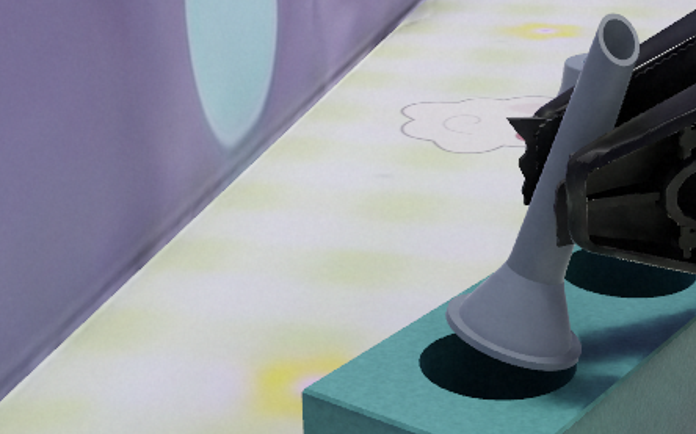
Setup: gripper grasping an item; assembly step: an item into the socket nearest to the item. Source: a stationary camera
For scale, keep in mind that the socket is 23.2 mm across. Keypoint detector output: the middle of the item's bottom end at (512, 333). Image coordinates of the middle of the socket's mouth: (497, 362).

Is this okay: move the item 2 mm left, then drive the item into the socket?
Not yet. Tilt the item's tail end 16.7° left, pivoting on its leading end. Then make that move, and slide it straight in.
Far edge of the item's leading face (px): (512, 305)
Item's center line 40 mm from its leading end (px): (604, 78)
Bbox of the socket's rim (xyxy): [419, 328, 576, 400]
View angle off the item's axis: 66.3°
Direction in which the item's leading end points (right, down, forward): [-0.25, 0.89, 0.39]
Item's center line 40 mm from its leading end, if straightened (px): (519, 67)
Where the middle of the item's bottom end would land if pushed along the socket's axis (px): (511, 365)
